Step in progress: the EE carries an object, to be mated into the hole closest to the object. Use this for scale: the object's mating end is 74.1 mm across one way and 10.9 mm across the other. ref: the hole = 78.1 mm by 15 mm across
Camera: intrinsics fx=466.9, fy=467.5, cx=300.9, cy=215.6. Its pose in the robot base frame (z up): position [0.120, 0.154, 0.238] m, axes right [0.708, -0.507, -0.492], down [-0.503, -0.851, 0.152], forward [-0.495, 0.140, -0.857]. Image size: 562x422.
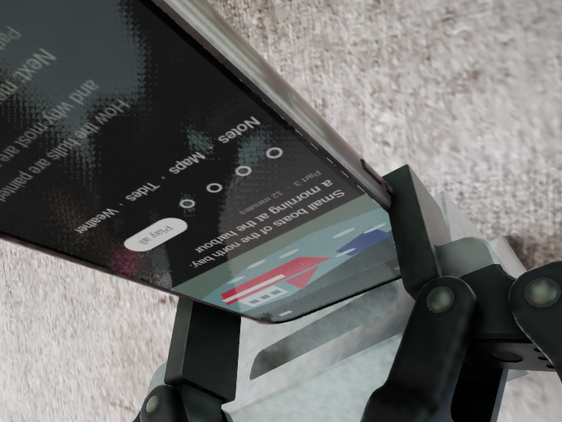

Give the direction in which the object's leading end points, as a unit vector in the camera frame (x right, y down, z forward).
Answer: [0.56, 0.37, 0.74]

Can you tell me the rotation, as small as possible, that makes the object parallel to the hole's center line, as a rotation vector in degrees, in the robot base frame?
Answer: [-28, -5, 8]

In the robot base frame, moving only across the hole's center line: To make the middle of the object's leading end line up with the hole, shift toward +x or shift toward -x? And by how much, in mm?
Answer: -x, 24.5 mm

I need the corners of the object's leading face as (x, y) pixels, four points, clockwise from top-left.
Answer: (284,301), (427,242), (436,267), (287,325)

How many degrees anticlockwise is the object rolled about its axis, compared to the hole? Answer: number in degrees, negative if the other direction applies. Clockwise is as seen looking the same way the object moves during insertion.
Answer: 0

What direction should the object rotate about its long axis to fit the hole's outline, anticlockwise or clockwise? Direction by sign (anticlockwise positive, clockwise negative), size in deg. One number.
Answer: 0

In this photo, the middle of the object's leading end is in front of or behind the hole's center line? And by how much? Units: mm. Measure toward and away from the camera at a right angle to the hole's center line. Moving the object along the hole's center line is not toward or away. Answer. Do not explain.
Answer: in front, 11.7 mm

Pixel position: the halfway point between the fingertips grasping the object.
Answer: (303,228)

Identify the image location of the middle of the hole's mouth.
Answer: (317,332)

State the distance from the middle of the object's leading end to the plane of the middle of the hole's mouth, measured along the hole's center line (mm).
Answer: 7.8 mm

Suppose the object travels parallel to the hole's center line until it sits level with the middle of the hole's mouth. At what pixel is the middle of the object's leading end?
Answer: (367,298)

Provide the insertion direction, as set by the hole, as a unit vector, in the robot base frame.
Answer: [0.00, -0.85, -0.52]

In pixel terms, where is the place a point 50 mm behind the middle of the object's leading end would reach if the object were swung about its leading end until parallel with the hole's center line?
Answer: (254,195)

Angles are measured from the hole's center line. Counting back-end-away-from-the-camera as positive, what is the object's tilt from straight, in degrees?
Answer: -29 degrees

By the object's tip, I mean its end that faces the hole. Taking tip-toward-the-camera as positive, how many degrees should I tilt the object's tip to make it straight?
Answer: 29 degrees

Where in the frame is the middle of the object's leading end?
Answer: (353,286)

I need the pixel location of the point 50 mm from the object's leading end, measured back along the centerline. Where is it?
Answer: (270,240)

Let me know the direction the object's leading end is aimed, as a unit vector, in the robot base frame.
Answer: [-0.16, -0.49, -0.85]

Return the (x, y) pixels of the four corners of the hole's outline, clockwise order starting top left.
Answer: (255,353), (398,275), (399,305), (247,382)
